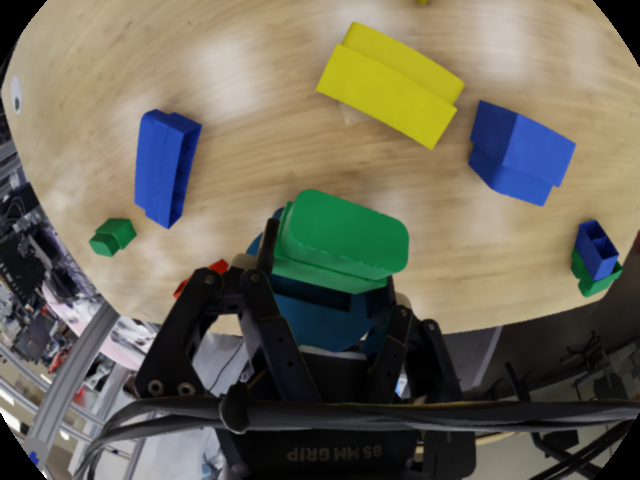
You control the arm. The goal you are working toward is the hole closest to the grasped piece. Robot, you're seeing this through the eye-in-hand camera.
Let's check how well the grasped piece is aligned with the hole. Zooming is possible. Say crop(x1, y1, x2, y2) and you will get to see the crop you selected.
crop(230, 140, 420, 330)
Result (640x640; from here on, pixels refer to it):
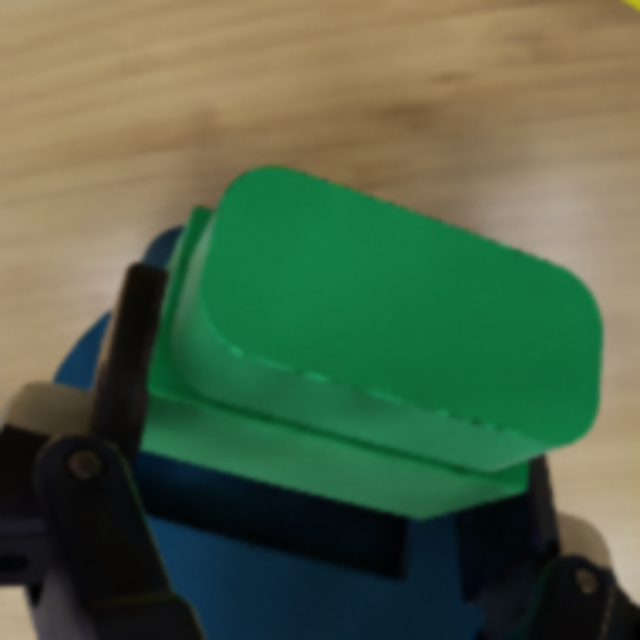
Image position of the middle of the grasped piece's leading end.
(292, 408)
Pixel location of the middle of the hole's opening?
(278, 473)
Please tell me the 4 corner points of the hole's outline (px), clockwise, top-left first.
(157, 368), (432, 440), (406, 581), (113, 506)
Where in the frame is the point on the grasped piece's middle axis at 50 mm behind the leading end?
(400, 326)
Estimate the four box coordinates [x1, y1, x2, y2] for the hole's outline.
[113, 368, 432, 581]
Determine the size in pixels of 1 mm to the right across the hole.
4.5
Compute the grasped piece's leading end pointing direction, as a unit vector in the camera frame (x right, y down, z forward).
[-0.32, 0.31, 0.90]
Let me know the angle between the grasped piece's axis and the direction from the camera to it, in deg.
23°
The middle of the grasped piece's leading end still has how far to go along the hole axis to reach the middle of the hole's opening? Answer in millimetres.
Unclear at this size: about 22 to 42 mm. A closer look would help.
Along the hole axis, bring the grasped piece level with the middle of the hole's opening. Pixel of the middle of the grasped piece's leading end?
(279, 450)
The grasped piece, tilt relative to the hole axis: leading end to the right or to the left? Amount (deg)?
left, 13°
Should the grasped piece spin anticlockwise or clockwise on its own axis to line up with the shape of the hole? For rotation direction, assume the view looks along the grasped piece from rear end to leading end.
clockwise
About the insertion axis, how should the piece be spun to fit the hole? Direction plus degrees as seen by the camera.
CW 4°
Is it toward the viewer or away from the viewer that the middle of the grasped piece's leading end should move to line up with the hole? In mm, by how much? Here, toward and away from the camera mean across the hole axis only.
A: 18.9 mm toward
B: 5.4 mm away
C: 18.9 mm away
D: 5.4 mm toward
D
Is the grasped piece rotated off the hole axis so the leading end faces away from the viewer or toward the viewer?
away
